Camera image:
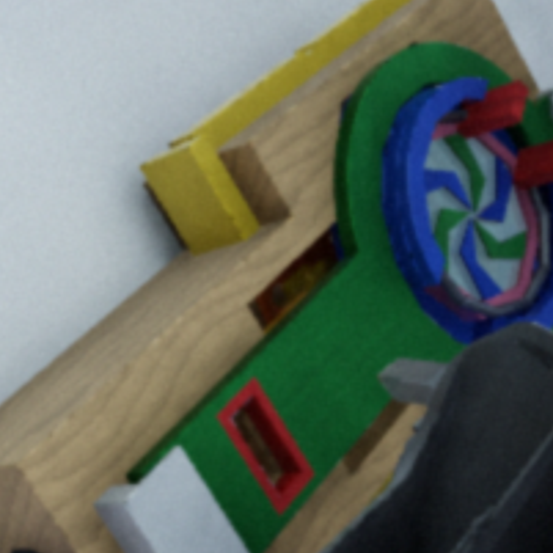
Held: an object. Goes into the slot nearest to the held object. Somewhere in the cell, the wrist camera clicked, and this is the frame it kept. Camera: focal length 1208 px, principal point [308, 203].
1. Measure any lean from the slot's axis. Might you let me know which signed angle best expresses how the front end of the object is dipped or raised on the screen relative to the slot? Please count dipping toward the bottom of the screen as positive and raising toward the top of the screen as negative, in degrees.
-10°

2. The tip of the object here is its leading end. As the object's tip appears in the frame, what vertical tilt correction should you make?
Tip tilted down

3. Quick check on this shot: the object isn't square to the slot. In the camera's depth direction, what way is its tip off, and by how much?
Away from the camera, 14°

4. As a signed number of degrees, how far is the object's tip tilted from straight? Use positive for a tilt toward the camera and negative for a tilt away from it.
-14°

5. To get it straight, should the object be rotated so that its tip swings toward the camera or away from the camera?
Toward the camera

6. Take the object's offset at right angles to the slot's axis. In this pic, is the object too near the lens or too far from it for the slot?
Too near

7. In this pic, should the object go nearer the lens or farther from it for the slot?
Farther

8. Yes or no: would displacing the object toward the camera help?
No

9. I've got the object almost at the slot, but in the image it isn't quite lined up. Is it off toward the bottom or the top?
top

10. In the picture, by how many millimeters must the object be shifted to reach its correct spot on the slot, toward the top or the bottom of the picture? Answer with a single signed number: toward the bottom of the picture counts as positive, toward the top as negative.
+4.3 mm

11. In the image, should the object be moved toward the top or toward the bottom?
Bottom
